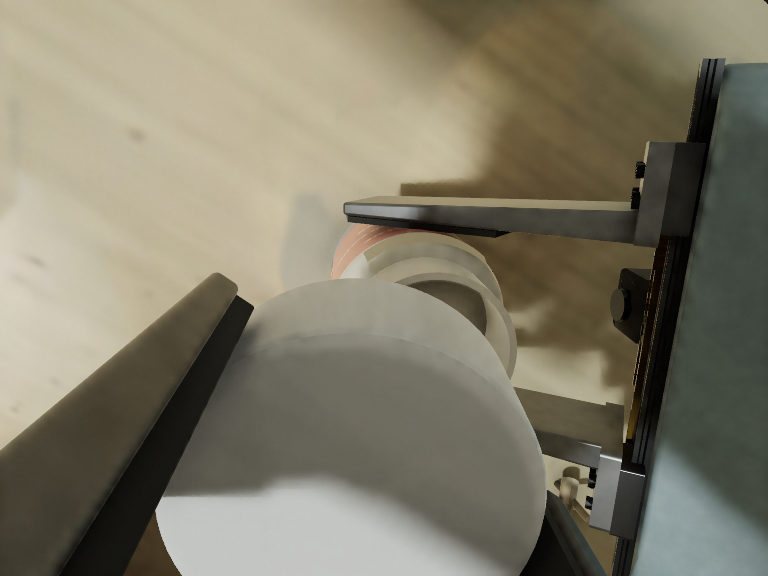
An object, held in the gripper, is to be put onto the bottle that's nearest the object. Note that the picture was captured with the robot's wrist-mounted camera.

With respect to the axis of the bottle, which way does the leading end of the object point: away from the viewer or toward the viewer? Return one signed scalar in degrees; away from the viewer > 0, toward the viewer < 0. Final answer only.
-2
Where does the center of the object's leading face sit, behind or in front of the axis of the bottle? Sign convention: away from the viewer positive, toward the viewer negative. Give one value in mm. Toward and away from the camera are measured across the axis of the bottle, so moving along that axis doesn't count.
-16
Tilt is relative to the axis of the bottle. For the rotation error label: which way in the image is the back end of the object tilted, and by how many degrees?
Left, 5°
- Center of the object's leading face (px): (356, 429)
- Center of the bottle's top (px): (432, 356)
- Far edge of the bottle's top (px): (452, 430)
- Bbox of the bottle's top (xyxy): [347, 272, 516, 433]
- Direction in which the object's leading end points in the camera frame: [-0.02, -0.32, 0.95]
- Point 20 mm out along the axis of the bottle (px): (447, 388)
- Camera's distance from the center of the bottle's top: 15.2 cm
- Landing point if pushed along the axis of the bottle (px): (347, 321)
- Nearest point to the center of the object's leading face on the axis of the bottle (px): (487, 478)
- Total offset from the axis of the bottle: 25 mm
